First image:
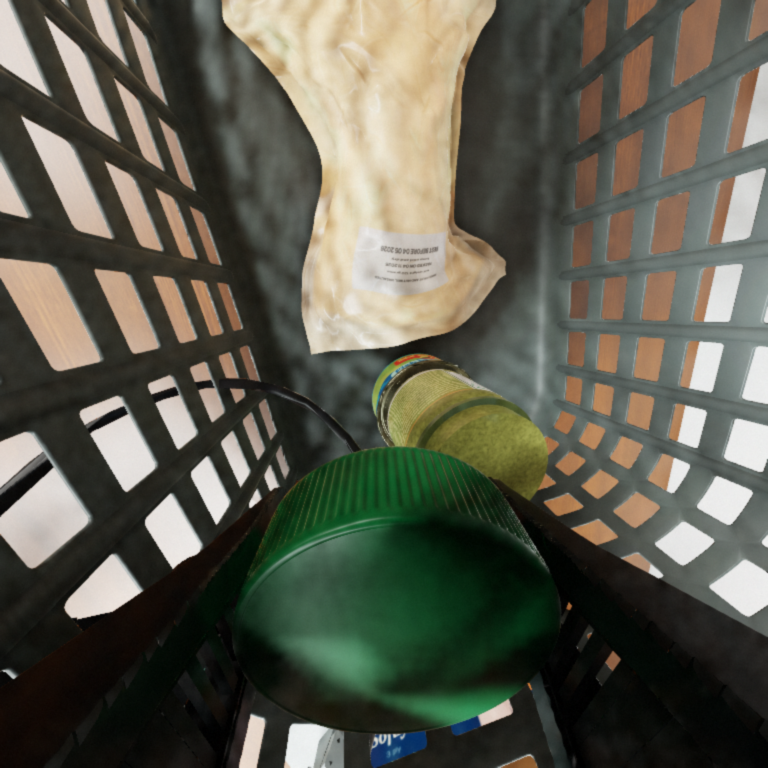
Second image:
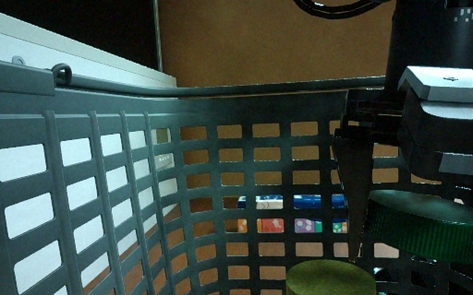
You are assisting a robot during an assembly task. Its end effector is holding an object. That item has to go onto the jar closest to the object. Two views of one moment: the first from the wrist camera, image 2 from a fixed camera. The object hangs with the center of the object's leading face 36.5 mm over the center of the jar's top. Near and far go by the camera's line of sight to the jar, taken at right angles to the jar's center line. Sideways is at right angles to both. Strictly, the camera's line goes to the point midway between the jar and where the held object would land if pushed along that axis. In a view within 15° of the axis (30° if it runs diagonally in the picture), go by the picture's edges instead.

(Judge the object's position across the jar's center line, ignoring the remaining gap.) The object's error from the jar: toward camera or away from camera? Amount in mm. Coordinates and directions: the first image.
Toward camera, 33.0 mm.

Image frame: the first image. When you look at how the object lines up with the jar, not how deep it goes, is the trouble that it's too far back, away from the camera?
No

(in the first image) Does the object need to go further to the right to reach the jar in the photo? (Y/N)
Y

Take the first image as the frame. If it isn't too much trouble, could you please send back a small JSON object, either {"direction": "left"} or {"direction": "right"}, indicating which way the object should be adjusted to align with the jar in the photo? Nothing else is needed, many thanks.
{"direction": "right"}

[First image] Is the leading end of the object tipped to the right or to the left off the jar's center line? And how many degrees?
8 degrees right

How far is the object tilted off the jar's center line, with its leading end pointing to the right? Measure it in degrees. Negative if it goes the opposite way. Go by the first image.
8
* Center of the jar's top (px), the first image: (490, 475)
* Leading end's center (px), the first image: (392, 552)
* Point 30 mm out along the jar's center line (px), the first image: (540, 529)
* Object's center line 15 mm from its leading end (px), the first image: (397, 617)
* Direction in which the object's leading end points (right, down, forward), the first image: [-0.04, -0.31, 0.95]
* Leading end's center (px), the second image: (418, 236)
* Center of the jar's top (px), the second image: (329, 278)
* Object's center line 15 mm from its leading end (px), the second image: (422, 212)
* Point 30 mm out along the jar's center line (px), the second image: (327, 236)
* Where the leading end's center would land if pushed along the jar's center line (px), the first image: (373, 471)

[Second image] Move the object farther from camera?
Yes

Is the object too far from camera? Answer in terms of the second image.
No
